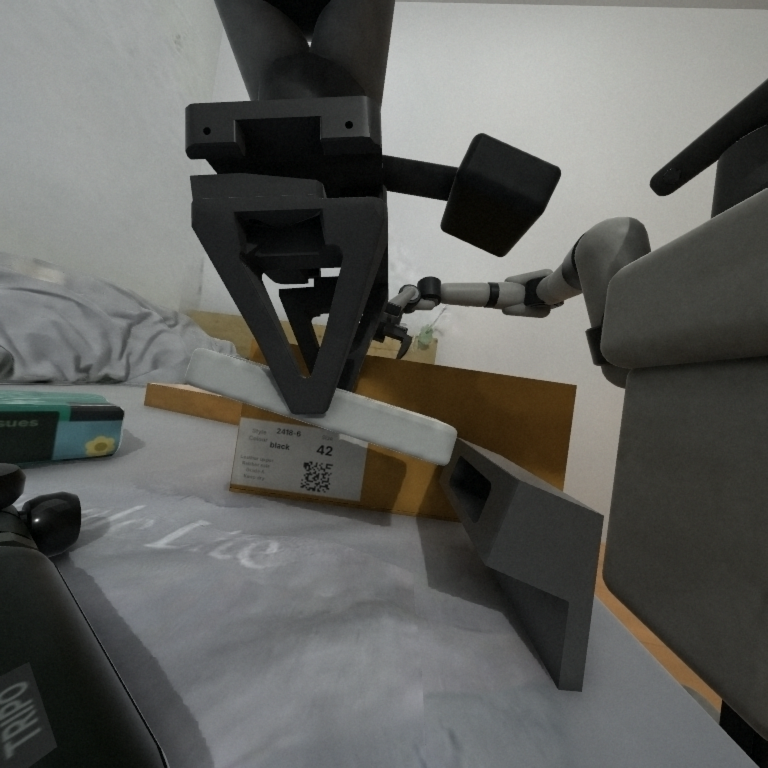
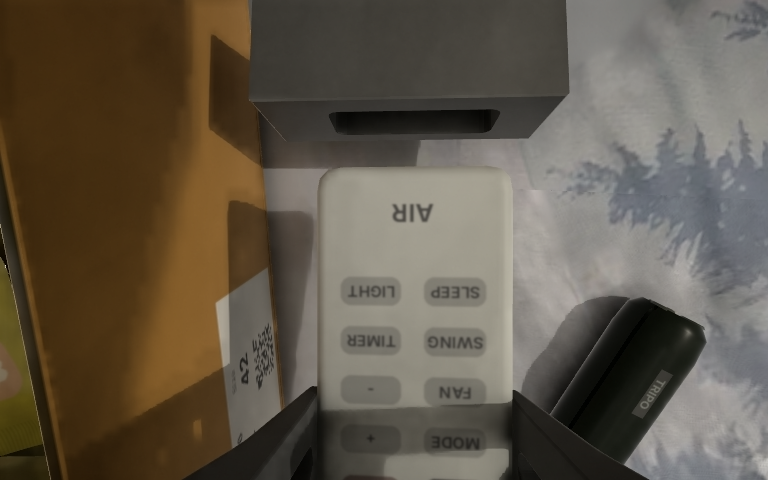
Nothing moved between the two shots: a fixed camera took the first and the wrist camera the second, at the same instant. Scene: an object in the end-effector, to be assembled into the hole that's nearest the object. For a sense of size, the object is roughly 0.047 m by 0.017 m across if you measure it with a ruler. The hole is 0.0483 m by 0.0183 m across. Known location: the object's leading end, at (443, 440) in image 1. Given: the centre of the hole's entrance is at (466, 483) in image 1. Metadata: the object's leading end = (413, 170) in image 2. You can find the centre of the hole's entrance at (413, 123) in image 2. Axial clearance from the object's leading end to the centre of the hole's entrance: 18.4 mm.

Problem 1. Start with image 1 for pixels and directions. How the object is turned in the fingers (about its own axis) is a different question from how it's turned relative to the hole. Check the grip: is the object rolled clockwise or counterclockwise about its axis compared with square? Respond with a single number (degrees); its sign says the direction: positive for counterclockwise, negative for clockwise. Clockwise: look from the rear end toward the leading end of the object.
+2

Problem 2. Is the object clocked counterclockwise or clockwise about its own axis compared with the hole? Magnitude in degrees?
Counterclockwise, 1 degree

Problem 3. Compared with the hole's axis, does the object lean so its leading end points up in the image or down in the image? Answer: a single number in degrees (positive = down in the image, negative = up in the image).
-5

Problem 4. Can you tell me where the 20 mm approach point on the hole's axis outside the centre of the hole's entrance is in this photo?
(429, 467)

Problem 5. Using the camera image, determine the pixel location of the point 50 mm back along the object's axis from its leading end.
(348, 410)

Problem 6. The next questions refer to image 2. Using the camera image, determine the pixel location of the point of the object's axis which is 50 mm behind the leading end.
(413, 366)

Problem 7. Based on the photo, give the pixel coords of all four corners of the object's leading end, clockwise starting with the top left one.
(322, 165), (507, 163), (493, 174), (335, 176)

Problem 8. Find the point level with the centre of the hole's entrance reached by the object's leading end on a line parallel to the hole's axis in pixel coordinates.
(413, 100)

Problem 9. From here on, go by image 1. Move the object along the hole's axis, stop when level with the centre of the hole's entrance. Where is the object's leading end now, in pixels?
(478, 454)
